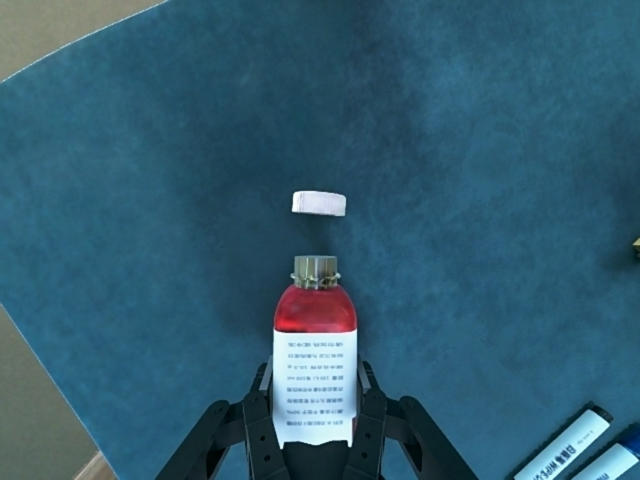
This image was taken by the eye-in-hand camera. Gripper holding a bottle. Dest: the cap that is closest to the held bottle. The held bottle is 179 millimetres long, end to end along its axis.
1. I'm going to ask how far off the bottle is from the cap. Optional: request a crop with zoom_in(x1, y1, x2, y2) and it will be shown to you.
zoom_in(160, 140, 440, 420)
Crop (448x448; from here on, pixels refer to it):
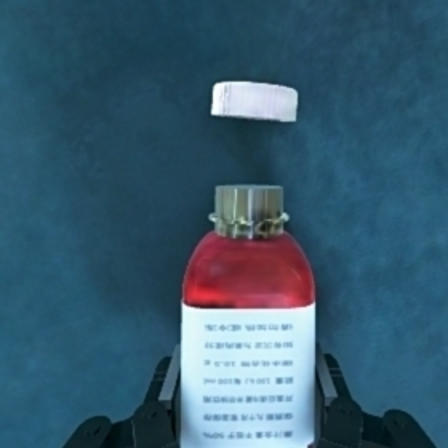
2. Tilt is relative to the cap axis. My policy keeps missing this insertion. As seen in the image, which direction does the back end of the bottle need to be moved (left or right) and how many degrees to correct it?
Left, 4.0 degrees
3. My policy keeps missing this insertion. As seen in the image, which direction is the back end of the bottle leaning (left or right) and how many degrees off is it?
Right, 4.0 degrees
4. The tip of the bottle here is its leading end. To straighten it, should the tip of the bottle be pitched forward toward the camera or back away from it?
The tip should be pitched forward toward the camera.
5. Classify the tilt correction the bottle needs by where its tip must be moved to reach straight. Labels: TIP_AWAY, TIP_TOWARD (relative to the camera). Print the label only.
TIP_TOWARD
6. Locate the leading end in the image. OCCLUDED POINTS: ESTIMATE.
x=249, y=186
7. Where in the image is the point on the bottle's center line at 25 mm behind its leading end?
x=248, y=237
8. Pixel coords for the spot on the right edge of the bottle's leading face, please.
x=282, y=187
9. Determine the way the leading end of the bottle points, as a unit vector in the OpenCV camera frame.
[0.01, -1.00, 0.02]
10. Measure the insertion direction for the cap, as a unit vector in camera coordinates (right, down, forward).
[0.08, -0.99, -0.10]
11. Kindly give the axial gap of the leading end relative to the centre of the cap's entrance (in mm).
34
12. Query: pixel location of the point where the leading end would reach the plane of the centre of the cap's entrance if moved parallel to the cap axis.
x=254, y=118
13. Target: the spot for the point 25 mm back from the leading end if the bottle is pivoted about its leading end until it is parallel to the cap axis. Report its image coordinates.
x=245, y=236
